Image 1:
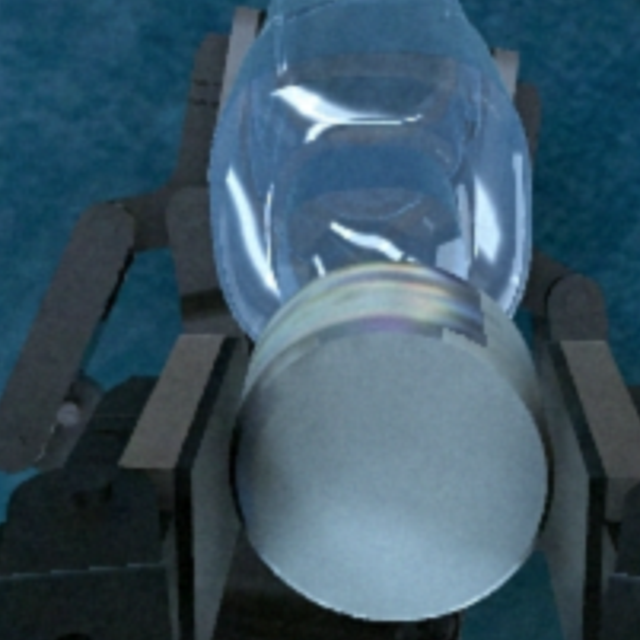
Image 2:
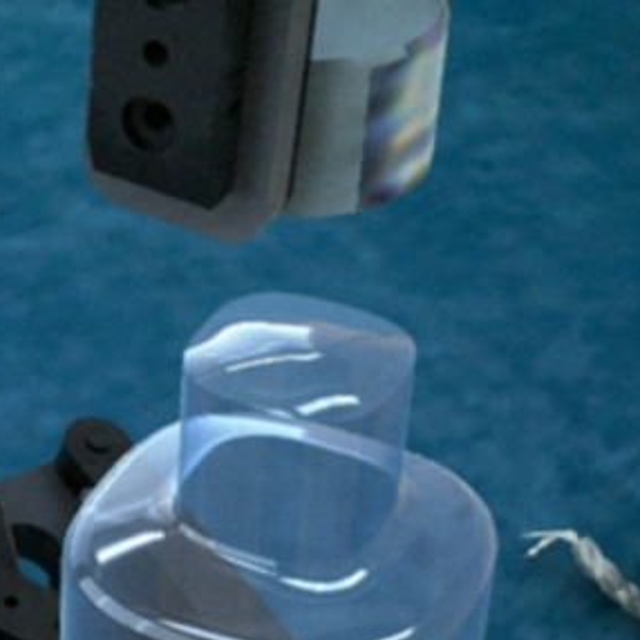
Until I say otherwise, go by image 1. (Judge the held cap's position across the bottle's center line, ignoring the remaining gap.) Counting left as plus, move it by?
1.8 mm
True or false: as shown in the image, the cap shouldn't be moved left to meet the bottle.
False
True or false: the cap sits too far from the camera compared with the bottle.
True
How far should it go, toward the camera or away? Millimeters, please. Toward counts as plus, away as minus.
+3.7 mm
